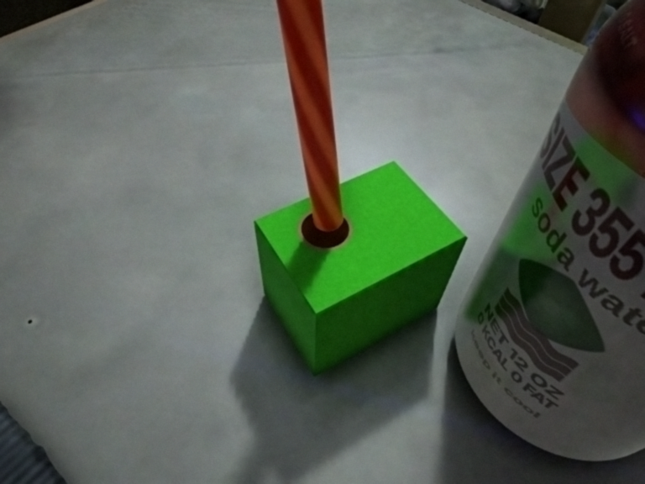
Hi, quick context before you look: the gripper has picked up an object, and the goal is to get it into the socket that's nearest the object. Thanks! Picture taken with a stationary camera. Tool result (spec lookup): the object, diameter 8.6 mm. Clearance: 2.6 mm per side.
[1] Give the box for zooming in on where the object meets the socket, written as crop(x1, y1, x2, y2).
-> crop(270, 150, 390, 270)
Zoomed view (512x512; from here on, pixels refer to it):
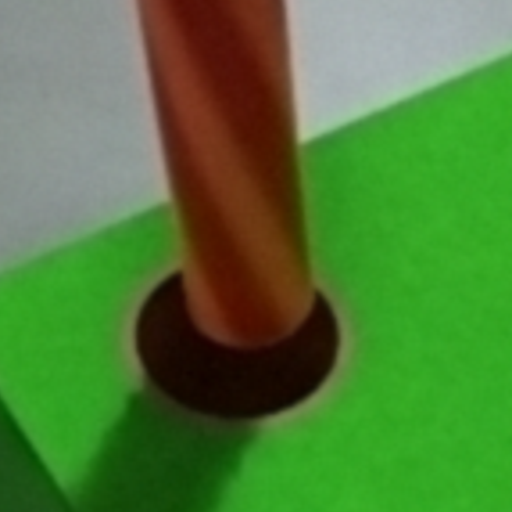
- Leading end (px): [251, 302]
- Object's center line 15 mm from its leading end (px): [229, 139]
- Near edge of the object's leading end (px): [248, 350]
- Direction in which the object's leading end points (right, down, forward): [0.10, 0.64, 0.76]
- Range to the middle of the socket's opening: 14.0 cm
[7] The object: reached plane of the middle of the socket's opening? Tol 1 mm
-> Yes
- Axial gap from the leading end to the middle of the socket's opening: 1 mm
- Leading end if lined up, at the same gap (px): [237, 327]
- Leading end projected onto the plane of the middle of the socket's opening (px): [250, 310]
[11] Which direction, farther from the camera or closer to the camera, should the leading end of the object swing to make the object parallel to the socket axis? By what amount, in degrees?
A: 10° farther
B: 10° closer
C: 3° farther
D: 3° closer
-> C
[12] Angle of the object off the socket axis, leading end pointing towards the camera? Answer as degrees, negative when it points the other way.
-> 3
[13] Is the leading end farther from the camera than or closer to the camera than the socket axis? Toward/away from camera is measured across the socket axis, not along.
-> Farther
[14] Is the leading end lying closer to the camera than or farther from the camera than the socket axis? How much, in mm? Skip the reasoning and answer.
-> Farther, 2 mm
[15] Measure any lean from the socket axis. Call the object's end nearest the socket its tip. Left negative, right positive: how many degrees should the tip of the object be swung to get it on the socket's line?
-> -7°
